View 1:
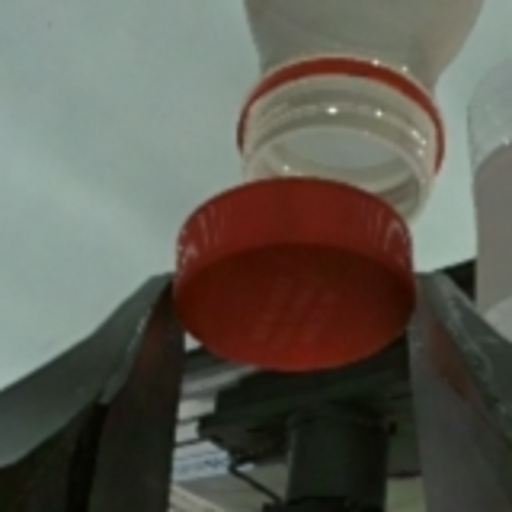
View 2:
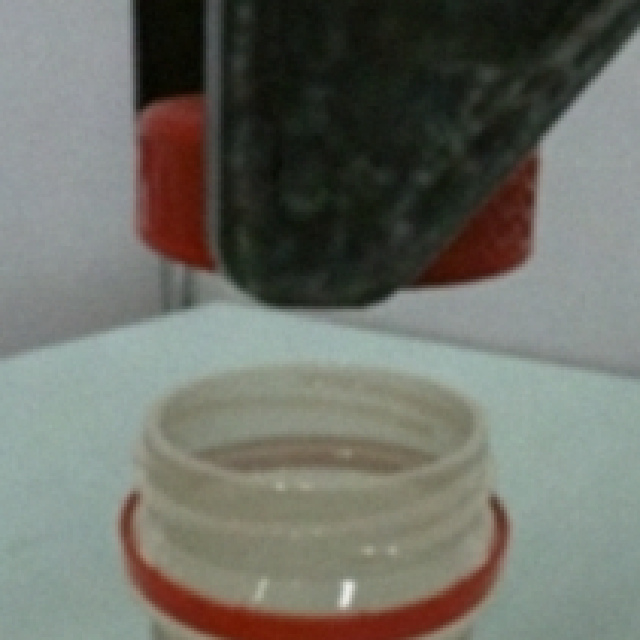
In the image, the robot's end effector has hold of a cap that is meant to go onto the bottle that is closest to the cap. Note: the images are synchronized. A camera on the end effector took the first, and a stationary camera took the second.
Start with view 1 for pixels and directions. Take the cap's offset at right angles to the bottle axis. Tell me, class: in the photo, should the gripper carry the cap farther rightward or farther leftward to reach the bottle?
It should carry it farther rightward.
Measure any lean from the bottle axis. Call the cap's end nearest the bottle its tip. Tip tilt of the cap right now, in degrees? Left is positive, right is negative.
+7.0°
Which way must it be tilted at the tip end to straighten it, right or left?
right
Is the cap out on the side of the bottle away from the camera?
No
